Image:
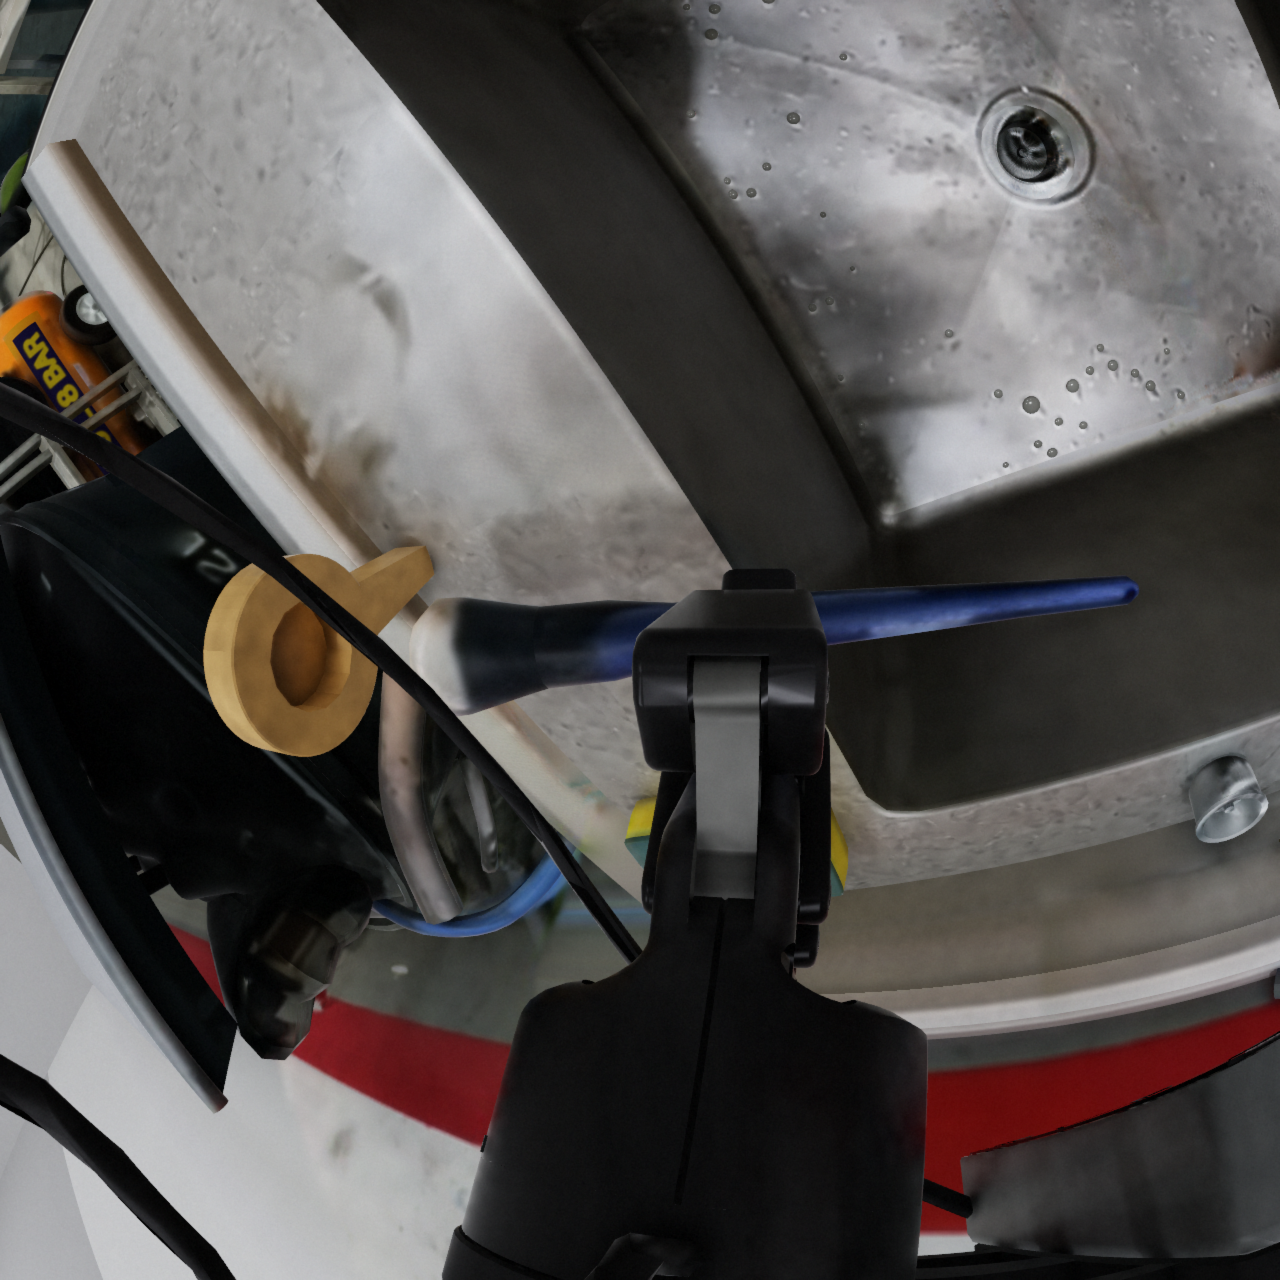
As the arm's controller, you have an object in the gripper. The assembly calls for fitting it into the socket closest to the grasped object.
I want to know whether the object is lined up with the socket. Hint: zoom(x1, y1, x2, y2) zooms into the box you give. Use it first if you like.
zoom(190, 440, 650, 900)
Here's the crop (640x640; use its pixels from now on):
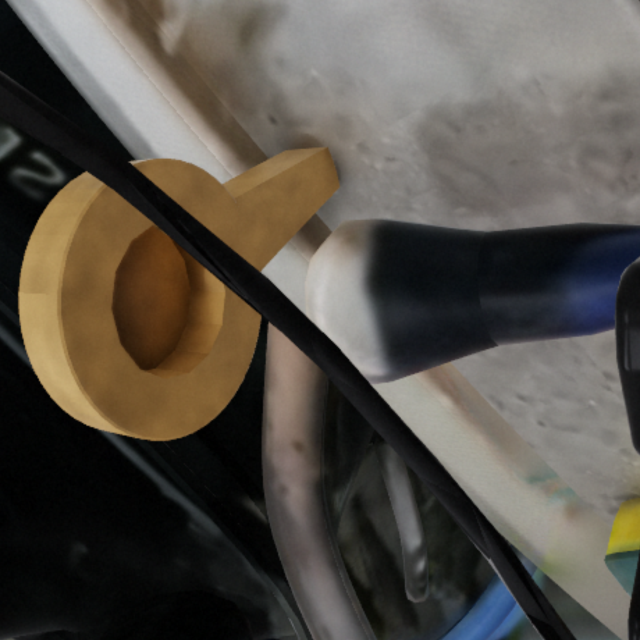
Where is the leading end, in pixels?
(333, 304)
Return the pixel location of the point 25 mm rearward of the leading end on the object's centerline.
(429, 295)
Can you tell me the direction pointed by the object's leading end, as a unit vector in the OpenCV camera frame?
[-0.99, 0.10, 0.14]
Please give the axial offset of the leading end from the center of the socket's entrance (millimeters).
46.5
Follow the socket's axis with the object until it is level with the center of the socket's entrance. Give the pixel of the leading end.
(203, 298)
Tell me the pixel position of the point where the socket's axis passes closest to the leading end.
(302, 307)
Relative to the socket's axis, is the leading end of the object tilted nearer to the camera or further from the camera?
nearer
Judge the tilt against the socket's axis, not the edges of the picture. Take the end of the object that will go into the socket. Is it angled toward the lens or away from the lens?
Toward the lens
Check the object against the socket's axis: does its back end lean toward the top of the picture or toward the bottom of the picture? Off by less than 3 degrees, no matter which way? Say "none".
up
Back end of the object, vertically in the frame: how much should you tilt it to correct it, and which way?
7.3°, down
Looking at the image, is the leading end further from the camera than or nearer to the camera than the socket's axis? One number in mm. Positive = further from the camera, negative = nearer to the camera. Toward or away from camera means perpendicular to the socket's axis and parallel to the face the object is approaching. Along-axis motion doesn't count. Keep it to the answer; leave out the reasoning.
11.8
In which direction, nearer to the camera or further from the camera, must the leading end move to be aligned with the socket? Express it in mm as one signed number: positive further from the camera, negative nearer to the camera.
-11.8
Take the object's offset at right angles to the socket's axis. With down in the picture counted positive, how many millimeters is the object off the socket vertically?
-1.0 mm
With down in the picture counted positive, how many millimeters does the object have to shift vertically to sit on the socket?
1.0 mm
